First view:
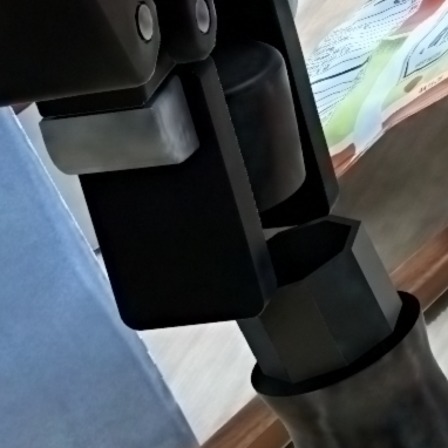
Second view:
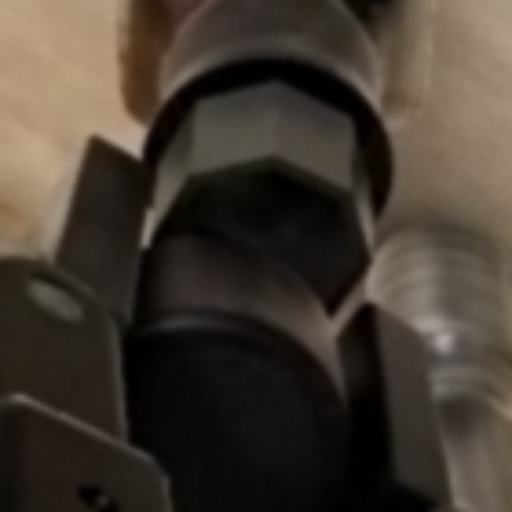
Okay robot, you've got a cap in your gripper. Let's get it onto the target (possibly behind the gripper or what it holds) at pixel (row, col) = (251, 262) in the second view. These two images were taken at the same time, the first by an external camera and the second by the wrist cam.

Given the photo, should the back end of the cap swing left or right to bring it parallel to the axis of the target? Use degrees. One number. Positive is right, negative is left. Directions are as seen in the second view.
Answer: -2

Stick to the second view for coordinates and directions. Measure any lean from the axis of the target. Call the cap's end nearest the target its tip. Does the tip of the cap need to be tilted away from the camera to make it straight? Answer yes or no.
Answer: no

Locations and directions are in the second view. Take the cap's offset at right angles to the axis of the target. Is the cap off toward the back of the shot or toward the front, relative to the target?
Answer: Toward the back

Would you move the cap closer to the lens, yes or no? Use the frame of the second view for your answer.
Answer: Yes
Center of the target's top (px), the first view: (291, 257)
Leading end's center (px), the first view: (213, 192)
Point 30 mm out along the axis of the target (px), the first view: (199, 78)
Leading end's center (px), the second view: (198, 366)
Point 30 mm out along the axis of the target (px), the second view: (254, 452)
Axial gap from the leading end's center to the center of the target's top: 12.2 mm
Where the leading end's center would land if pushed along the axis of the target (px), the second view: (204, 291)
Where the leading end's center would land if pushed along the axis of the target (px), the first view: (250, 263)
